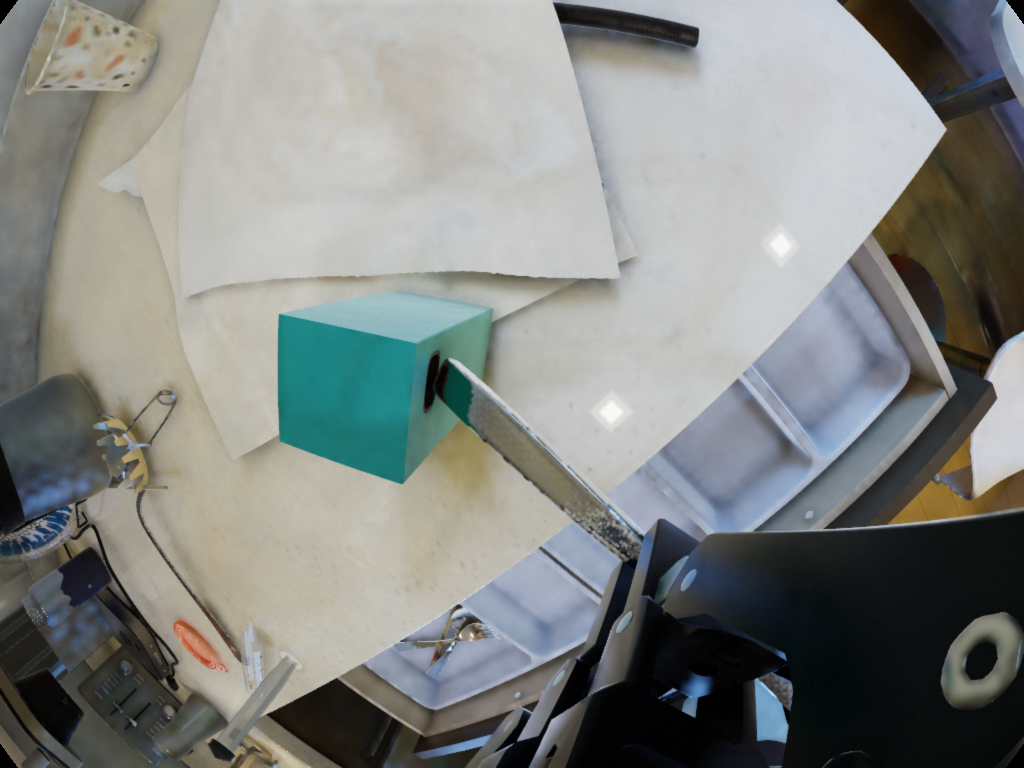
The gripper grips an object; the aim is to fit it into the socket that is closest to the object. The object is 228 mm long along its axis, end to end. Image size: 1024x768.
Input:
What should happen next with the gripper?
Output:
Tilt the object's tail end 24° toward the top of the picture and 22° further from the camera, pivoting on its leading end. Shift the object 4.1 mm toward the bottom of the picture. Then push it straight in.
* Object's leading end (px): (440, 371)
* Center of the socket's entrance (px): (431, 381)
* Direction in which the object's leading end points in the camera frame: [-0.67, -0.56, 0.48]
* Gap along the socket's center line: 2.0 mm
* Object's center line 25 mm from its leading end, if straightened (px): (510, 388)
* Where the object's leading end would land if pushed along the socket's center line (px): (435, 370)
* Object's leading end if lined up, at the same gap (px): (437, 383)
